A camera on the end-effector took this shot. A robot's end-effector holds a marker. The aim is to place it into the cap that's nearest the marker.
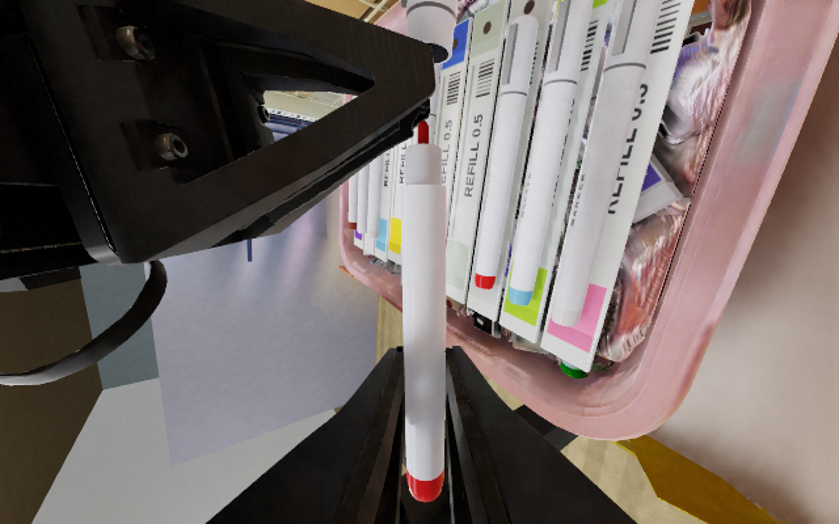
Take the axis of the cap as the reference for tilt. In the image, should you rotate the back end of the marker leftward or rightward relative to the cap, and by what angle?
Leftward, 5°
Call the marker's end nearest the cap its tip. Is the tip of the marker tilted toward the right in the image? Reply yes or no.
no
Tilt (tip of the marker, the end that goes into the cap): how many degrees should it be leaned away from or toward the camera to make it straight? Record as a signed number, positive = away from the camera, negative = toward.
-3°
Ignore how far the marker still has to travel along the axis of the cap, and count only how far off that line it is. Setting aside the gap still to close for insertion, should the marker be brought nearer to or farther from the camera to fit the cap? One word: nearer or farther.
farther
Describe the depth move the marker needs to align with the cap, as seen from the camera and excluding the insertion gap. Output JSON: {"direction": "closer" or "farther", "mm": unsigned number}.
{"direction": "farther", "mm": 6.1}
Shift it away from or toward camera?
Away
